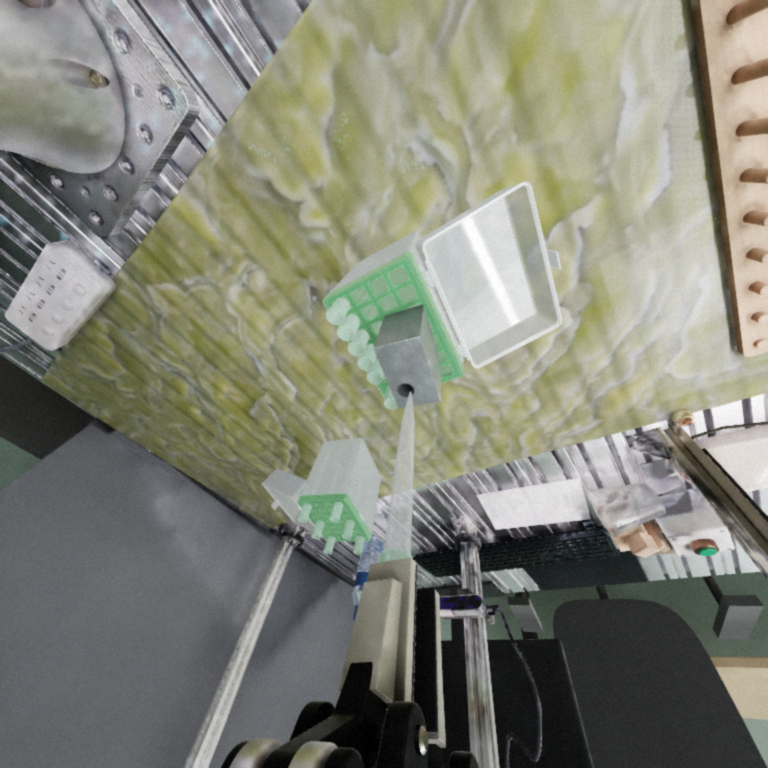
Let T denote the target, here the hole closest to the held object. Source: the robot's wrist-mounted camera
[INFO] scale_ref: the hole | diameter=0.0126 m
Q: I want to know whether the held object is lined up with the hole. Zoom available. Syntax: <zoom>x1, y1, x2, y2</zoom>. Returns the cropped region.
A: <zoom>360, 350, 460, 450</zoom>
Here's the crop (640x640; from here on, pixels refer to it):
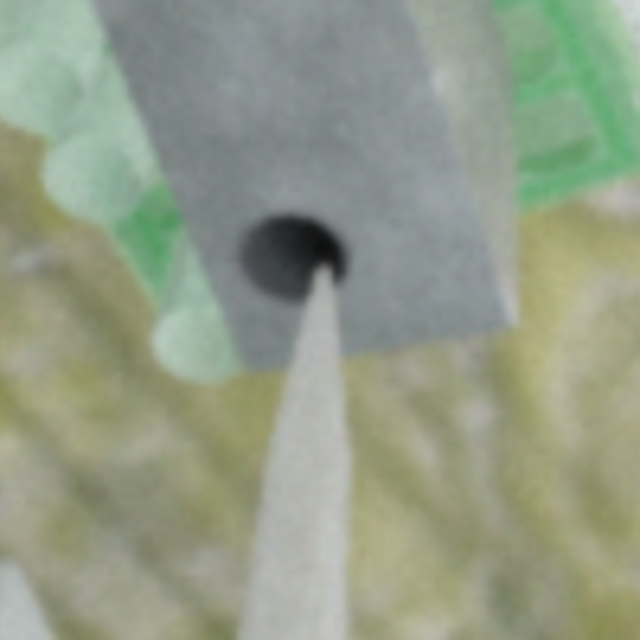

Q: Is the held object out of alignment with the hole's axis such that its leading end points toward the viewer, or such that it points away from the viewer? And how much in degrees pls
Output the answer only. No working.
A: 6 degrees away

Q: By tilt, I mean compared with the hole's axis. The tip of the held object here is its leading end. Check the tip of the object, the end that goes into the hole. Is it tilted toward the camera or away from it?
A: Away from it

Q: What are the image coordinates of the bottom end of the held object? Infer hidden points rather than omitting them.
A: (324, 272)

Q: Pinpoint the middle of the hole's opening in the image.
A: (292, 258)

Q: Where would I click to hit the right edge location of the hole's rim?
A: (344, 265)

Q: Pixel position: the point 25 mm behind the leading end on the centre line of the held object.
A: (314, 392)

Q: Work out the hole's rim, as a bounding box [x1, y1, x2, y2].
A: [240, 216, 344, 299]

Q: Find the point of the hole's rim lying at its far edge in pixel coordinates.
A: (287, 299)

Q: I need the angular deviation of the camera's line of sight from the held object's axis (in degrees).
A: 32

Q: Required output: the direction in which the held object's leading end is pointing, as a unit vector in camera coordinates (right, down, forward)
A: [0.12, -0.50, 0.86]

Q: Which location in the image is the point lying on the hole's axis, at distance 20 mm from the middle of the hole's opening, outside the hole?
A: (276, 365)

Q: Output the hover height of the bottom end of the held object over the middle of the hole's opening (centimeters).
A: 0.24

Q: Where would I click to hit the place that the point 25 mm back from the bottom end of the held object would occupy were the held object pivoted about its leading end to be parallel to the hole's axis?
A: (306, 411)

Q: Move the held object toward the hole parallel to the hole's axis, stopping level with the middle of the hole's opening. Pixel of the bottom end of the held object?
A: (325, 260)
